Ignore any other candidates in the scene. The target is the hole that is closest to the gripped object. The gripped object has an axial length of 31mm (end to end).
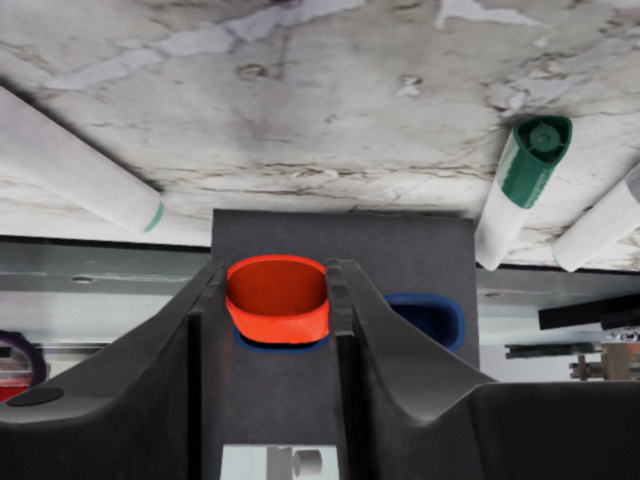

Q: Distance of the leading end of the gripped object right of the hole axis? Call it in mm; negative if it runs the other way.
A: +1

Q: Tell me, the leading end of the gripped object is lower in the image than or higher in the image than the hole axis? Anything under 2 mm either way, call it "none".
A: none

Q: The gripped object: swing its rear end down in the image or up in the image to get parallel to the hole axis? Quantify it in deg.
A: Down, 4°

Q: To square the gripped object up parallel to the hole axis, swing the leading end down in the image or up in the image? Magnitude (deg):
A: Up, 4°
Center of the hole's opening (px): x=281, y=321
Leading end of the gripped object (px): x=285, y=312
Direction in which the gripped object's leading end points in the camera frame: [0.00, 0.30, 0.96]

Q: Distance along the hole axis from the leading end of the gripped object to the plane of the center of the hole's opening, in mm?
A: Hard to tell from nearly end-on: probably 9 to 30 mm. A side view would settle it.
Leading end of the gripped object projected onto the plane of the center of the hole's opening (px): x=282, y=321
